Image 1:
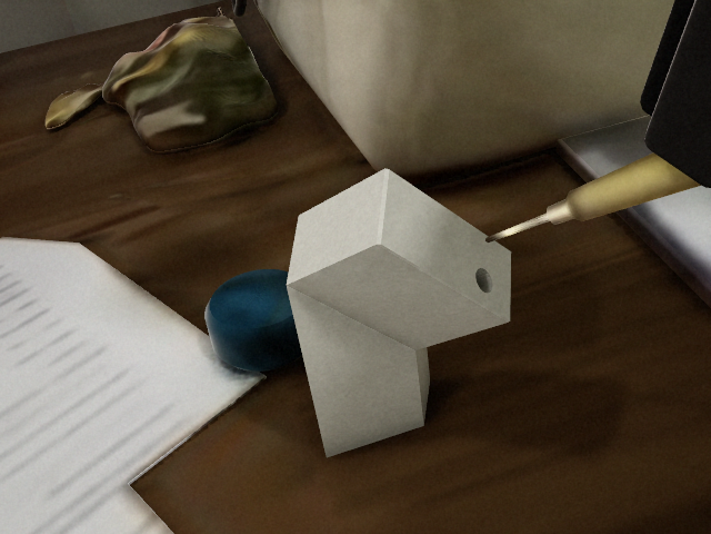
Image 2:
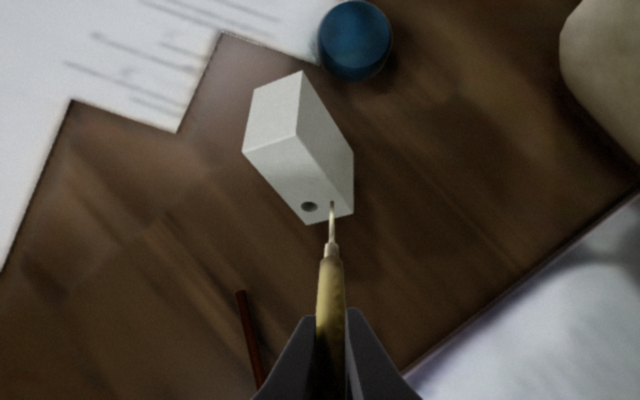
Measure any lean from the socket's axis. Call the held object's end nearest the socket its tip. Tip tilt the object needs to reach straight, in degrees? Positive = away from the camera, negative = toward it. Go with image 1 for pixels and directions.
+2°

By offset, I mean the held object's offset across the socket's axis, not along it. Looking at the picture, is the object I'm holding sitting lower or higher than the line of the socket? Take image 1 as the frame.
higher

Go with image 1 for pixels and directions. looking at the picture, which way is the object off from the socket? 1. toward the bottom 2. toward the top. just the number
2

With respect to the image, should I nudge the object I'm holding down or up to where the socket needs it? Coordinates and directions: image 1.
down

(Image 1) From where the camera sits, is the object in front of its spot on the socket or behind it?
behind
